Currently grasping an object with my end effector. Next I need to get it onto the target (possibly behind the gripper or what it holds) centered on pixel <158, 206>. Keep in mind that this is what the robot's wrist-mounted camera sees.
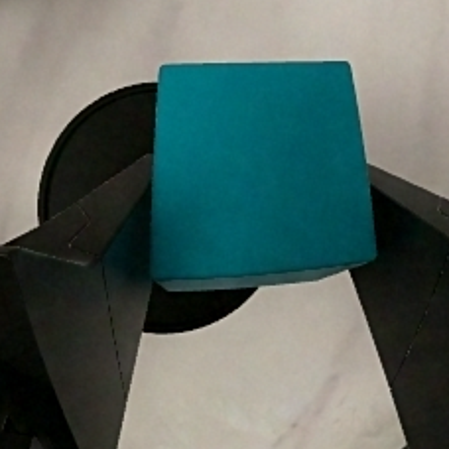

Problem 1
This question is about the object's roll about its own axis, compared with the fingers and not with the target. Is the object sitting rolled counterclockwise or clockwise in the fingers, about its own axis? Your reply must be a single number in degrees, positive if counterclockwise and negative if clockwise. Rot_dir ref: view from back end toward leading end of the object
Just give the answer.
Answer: -0.1
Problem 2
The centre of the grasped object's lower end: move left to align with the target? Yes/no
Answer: Yes
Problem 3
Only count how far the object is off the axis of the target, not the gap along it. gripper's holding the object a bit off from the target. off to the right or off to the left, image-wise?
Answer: to the right
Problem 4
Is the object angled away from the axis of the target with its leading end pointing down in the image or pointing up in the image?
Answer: Down
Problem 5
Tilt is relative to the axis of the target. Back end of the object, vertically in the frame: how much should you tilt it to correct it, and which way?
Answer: 15.7°, down
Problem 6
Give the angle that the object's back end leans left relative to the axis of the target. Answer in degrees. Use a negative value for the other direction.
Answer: -0.8
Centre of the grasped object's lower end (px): (243, 209)
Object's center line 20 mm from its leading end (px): (254, 188)
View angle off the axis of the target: 4.7°
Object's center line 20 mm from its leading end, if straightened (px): (253, 212)
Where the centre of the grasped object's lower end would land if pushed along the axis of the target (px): (232, 206)
